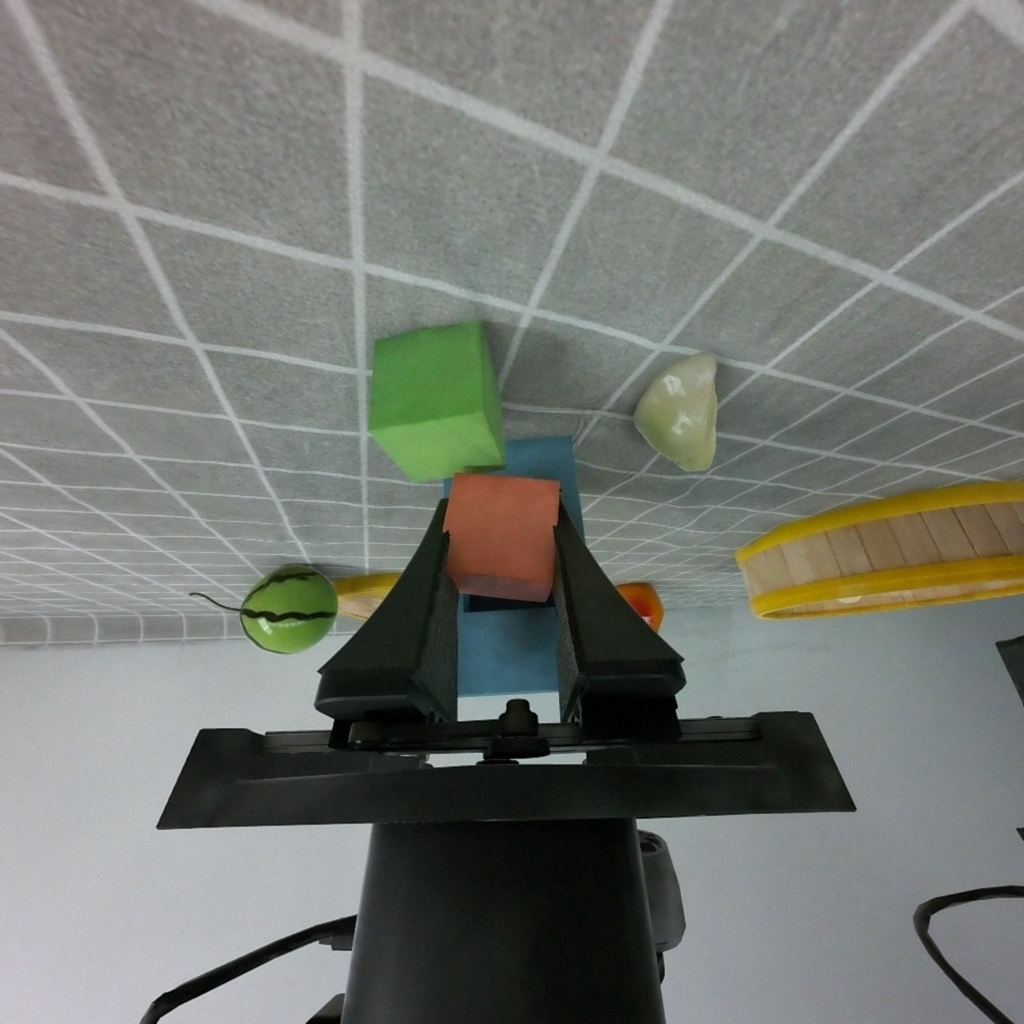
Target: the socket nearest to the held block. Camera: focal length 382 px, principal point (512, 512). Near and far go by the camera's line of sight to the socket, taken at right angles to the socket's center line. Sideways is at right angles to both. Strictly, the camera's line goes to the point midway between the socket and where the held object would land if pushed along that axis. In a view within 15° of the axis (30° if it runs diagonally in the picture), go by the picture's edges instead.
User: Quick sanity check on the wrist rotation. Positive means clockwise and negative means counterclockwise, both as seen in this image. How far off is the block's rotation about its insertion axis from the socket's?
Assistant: 9°

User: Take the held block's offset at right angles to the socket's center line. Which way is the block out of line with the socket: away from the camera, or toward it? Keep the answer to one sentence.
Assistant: It is out of line away from the camera.

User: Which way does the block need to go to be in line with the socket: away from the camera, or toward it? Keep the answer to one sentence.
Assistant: It needs to go toward the camera.

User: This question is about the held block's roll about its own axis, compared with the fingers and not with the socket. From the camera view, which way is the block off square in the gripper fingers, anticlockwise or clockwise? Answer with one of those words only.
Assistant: clockwise

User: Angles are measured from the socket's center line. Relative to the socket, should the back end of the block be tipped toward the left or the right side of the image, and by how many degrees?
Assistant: Toward the left side, 6 degrees

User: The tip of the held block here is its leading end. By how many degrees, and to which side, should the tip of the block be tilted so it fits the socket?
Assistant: 6° to the right

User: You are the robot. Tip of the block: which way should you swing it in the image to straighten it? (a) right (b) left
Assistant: a
